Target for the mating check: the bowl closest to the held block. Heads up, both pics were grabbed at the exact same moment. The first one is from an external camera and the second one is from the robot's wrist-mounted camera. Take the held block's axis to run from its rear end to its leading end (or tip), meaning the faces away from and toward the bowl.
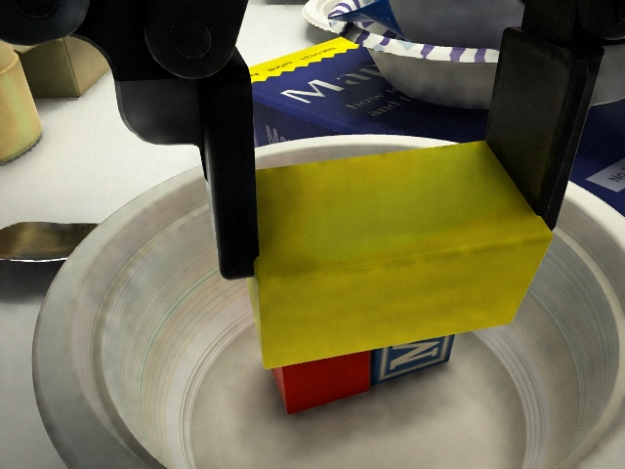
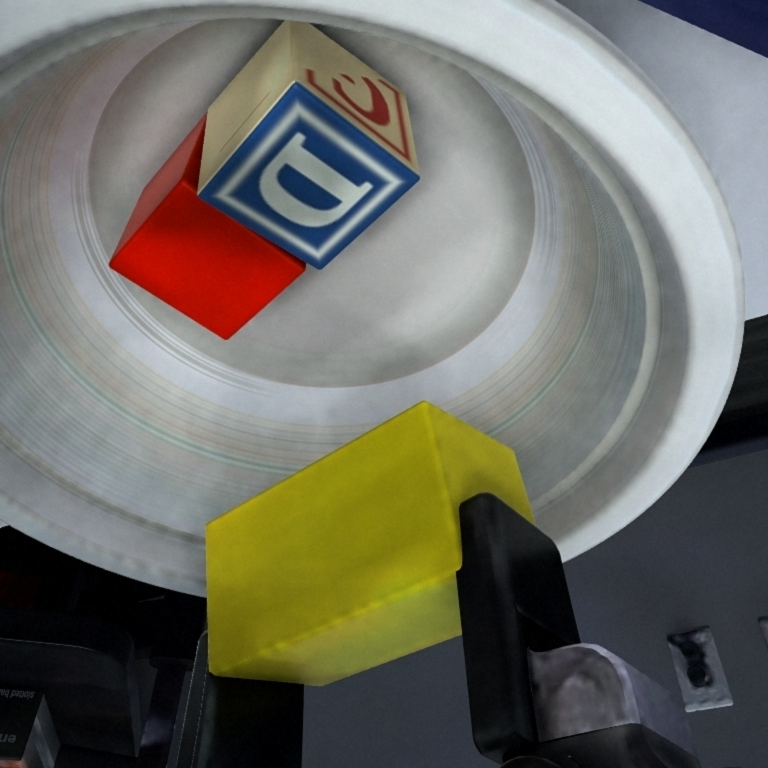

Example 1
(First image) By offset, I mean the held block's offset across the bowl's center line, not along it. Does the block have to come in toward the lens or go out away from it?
out
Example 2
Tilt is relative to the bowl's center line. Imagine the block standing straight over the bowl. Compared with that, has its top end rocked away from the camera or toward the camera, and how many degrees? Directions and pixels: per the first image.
Toward the camera, 13 degrees.
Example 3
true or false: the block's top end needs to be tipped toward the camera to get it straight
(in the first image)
false
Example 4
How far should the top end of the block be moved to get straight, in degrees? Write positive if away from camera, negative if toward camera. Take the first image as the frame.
+13°
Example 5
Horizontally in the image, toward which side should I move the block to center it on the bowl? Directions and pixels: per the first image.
The left.
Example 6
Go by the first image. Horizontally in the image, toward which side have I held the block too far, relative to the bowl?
The right.
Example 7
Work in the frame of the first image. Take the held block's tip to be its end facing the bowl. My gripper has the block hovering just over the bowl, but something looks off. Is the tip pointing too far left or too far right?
Too far left.
